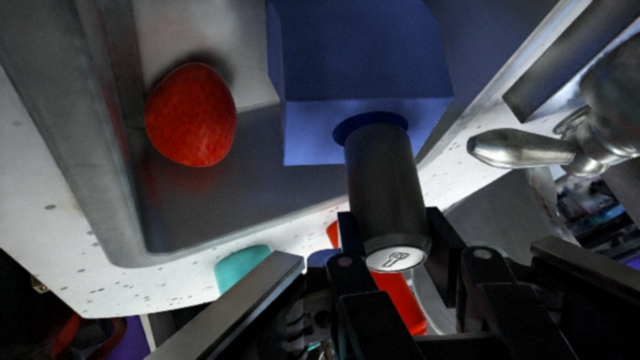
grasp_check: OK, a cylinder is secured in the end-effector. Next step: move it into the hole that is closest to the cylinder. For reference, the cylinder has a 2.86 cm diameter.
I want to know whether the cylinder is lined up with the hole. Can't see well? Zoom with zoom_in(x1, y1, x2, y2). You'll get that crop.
zoom_in(260, 90, 490, 320)
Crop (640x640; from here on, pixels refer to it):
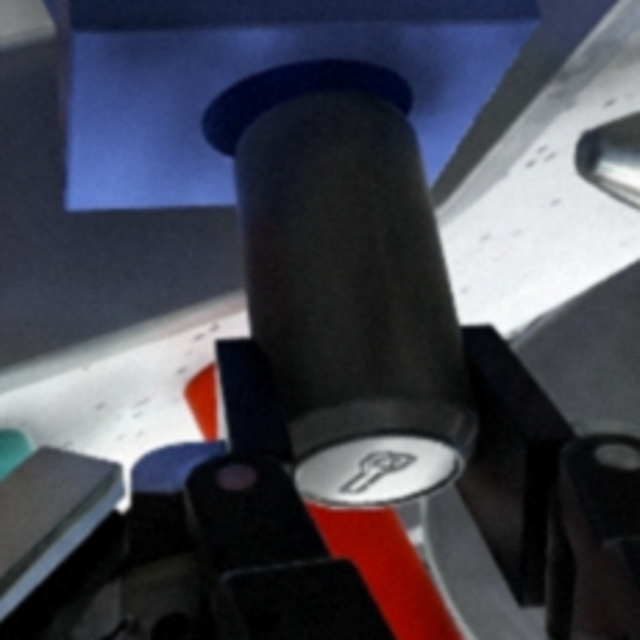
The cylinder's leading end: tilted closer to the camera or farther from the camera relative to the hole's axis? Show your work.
If it were straight, the cylinder would be seen about 63° from end-on
It's seen about 51° from end-on
Its tail end leans 63 - 51 = 12° closer to the camera, so its leading end points farther from the camera
Answer: Farther
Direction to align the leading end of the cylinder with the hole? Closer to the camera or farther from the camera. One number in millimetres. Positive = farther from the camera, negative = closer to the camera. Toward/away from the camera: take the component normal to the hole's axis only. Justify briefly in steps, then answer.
Leading end at x=323, y=148, hole at x=306, y=116
Gap along the axis ≈ 5.2 mm
Pushed straight in, it lands at x=319, y=119
Its miss has a component of 5.1 px farther from the camera
Scale that way ≈ 3.04 px/mm
Offset = 5.1 / 3.04 = 1.7 mm
Answer: -1.7
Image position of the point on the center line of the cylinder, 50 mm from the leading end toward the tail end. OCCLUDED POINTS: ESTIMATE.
x=371, y=443
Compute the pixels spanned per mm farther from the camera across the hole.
3.1
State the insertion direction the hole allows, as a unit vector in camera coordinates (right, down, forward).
[-0.08, -0.92, 0.39]
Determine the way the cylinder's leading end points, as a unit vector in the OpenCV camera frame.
[-0.05, -0.82, 0.57]
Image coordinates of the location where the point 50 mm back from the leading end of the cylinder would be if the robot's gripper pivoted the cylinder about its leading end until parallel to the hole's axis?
x=371, y=468
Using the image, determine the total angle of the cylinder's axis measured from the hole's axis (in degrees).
12 deg
